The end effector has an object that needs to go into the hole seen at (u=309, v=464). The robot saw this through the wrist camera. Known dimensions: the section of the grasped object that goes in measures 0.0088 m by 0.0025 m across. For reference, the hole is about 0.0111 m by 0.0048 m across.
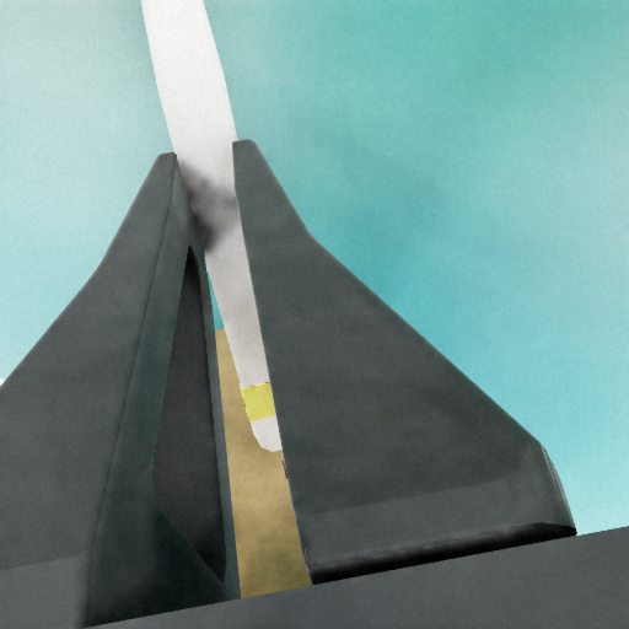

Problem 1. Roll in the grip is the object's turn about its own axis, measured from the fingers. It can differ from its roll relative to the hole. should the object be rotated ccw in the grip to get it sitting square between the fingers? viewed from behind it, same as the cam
no
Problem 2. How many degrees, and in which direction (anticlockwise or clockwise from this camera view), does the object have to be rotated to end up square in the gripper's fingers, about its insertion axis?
6°, clockwise
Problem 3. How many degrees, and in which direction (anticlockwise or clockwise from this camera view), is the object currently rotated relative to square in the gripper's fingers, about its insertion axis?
6°, anticlockwise
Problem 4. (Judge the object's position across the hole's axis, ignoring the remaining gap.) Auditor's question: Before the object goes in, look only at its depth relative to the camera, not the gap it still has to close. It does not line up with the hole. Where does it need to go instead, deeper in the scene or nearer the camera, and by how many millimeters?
Nearer the camera, 5 mm
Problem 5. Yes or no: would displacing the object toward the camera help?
Yes
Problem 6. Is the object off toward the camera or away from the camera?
away from the camera
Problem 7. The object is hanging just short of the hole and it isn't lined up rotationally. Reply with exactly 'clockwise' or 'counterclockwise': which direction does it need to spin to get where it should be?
clockwise
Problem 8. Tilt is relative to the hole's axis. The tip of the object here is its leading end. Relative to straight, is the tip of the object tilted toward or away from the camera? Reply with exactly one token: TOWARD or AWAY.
TOWARD
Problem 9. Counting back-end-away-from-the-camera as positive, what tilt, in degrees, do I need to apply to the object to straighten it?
-3 degrees
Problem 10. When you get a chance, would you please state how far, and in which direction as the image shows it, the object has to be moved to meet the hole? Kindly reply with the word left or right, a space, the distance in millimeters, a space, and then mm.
right 5 mm
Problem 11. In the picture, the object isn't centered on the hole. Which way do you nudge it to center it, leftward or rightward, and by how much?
Rightward, 5 mm
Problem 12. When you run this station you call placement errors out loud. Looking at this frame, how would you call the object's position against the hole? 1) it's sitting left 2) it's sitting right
1
